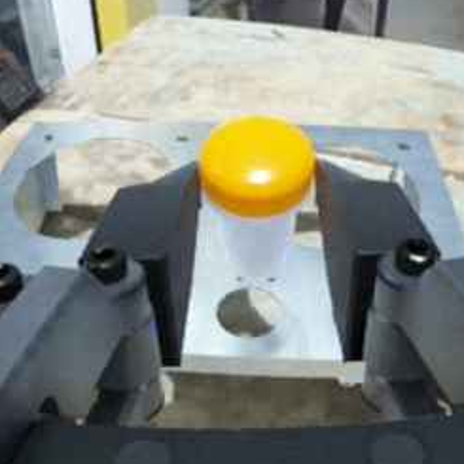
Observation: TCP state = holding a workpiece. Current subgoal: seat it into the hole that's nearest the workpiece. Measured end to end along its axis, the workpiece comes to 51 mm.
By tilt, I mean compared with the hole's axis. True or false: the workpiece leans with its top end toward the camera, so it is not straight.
True

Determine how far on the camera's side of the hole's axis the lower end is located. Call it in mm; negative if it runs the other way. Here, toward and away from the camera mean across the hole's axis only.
-0.4

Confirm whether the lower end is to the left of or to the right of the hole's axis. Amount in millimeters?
right, 2.6 mm

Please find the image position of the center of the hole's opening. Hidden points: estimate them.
[248, 311]

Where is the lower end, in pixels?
[256, 268]

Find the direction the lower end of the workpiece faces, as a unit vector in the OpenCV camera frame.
[-0.02, 0.66, 0.76]

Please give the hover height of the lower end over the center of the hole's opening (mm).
20.2 mm

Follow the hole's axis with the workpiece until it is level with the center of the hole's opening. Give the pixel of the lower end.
[256, 310]

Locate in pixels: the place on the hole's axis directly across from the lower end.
[247, 269]
